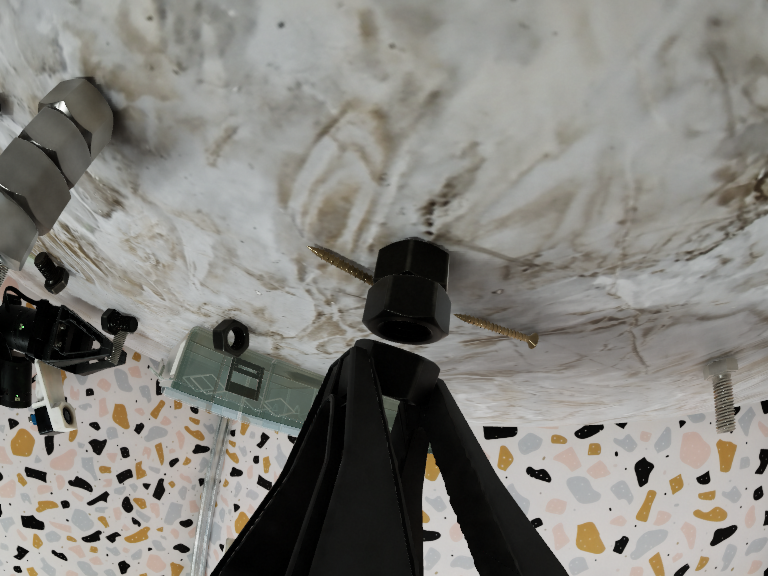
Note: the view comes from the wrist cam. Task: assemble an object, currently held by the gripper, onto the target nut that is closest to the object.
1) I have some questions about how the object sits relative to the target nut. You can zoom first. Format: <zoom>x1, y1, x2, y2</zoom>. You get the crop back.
<zoom>310, 260, 480, 430</zoom>
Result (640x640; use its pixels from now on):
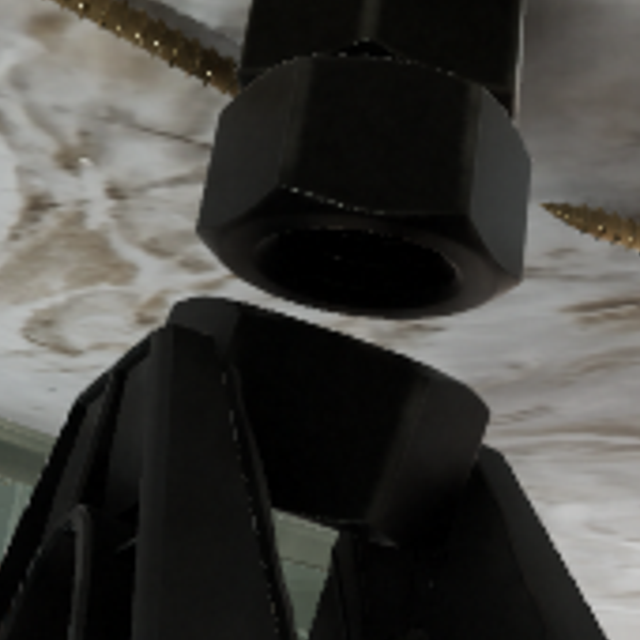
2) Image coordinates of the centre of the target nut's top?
(356, 272)
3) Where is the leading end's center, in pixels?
(336, 344)
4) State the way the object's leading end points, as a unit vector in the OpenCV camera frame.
[0.34, -0.91, 0.25]
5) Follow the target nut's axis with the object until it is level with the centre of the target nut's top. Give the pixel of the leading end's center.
(346, 279)
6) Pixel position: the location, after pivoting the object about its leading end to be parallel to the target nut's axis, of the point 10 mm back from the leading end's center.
(315, 481)
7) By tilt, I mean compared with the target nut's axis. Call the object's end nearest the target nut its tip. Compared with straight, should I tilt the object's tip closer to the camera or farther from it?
Farther from the camera.
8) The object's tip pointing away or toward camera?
toward
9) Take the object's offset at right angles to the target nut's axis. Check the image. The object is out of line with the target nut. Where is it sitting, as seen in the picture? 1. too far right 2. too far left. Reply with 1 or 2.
2
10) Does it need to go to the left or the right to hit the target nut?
right
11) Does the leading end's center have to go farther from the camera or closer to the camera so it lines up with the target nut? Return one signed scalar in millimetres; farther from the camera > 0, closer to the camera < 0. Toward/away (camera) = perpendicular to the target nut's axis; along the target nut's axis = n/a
-1.5
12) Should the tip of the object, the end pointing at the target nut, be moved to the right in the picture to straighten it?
No
